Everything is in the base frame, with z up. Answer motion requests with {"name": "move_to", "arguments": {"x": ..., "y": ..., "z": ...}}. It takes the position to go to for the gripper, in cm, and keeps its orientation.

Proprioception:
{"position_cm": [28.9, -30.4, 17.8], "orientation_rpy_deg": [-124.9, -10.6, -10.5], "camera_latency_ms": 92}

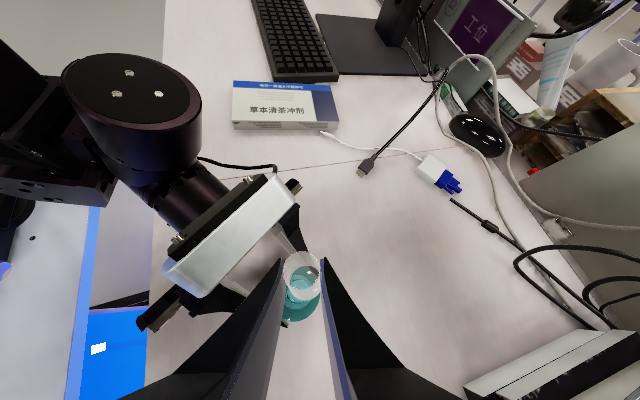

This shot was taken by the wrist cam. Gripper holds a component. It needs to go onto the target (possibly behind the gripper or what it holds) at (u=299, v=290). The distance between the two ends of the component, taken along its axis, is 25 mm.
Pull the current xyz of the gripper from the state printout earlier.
[28.9, -30.4, 17.8]
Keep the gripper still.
{"name": "move_to", "arguments": {"x": 28.9, "y": -30.4, "z": 17.8}}
